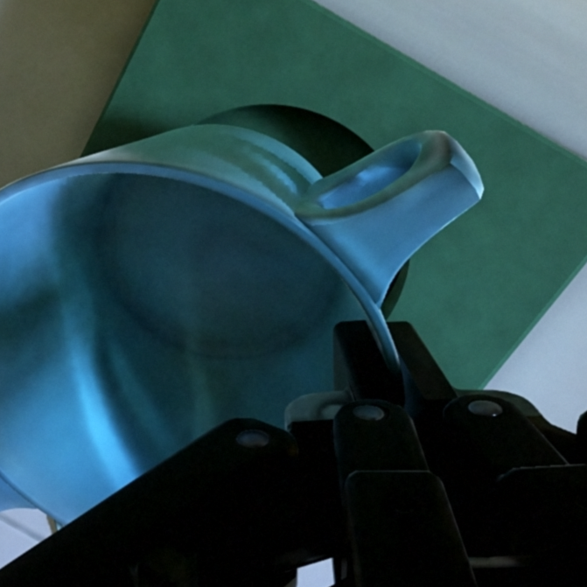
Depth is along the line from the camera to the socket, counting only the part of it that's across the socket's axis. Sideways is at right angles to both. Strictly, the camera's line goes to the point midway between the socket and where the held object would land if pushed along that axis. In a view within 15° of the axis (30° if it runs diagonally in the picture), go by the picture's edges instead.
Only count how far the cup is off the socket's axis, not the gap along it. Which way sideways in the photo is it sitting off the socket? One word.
left
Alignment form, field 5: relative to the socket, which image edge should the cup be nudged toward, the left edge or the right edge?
Right edge
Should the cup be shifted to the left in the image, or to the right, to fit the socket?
It should be shifted to the right.
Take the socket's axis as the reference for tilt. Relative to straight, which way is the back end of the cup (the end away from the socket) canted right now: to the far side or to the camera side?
Far side
